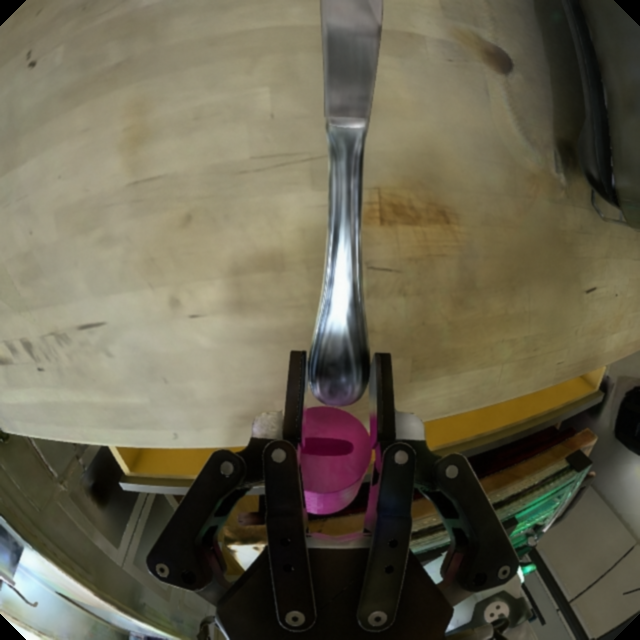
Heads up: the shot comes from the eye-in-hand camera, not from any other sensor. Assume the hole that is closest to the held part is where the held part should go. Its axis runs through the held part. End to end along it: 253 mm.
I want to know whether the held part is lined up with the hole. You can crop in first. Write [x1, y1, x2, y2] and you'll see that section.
[180, 180, 540, 540]
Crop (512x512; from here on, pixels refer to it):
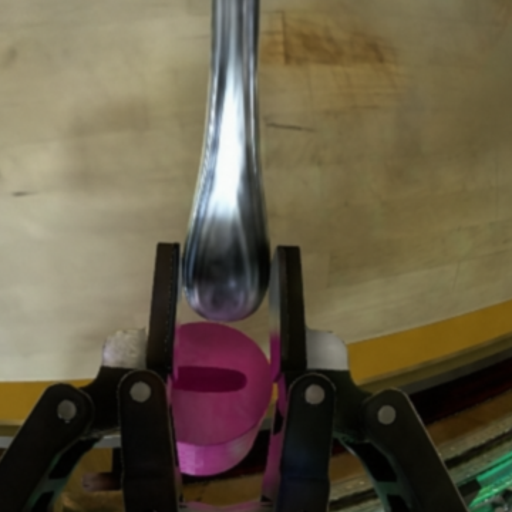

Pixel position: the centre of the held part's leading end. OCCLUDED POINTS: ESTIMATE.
(223, 320)

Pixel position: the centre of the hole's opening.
(203, 379)

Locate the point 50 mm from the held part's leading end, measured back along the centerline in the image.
(230, 190)

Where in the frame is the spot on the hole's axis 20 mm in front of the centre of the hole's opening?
(204, 354)

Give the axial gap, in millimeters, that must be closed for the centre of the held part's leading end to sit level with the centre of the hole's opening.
21.4 mm

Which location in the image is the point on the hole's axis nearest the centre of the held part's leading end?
(204, 352)

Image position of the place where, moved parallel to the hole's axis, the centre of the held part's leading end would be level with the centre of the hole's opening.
(220, 349)

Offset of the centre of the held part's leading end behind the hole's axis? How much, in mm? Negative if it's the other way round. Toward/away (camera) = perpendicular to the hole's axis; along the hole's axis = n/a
13.5

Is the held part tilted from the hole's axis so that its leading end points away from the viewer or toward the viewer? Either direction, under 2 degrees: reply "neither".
Toward

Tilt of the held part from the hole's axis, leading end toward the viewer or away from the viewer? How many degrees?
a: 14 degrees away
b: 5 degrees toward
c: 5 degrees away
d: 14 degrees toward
d
